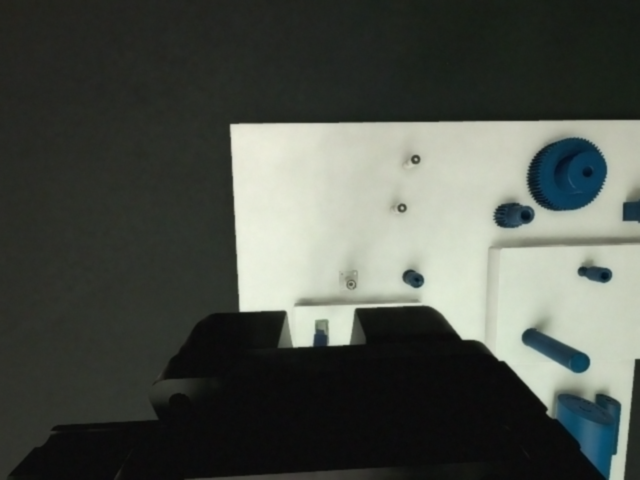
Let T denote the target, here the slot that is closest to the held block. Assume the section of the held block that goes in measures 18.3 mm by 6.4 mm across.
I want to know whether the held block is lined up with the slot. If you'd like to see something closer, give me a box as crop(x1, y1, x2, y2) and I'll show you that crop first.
crop(270, 280, 370, 380)
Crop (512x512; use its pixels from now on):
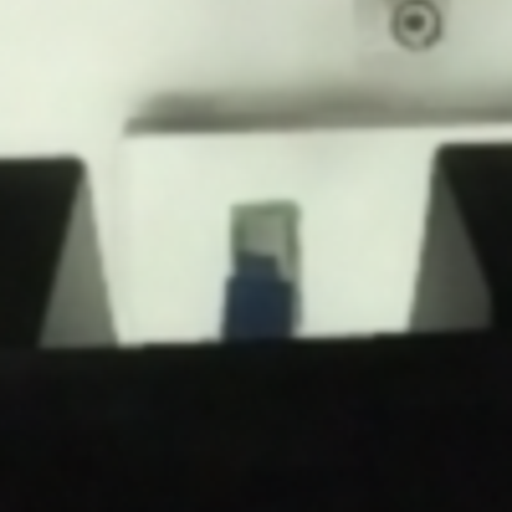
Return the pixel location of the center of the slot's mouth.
x=266, y=268
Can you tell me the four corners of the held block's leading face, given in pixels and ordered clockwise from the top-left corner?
x=235, y=251, x=278, y=255, x=263, y=374, x=220, y=370
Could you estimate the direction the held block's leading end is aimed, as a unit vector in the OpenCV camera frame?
[-0.02, -0.06, 1.00]
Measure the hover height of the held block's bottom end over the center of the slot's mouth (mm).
30 mm
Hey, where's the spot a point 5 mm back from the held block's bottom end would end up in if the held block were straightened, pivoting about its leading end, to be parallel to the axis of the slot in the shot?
x=250, y=332
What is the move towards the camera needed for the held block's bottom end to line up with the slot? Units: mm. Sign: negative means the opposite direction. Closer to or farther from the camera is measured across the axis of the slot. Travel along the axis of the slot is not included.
-9
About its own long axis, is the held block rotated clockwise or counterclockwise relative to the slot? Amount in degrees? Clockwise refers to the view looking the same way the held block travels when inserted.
Clockwise, 8°
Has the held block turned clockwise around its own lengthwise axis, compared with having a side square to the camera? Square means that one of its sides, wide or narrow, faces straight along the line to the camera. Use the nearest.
Yes
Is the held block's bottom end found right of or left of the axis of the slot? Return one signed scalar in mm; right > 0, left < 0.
-3
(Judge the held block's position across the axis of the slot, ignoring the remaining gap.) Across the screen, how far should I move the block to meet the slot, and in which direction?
3 mm to the right
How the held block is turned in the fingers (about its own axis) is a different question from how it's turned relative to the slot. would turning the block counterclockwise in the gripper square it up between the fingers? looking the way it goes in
yes
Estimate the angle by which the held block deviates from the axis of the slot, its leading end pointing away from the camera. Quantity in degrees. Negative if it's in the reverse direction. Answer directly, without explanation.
1
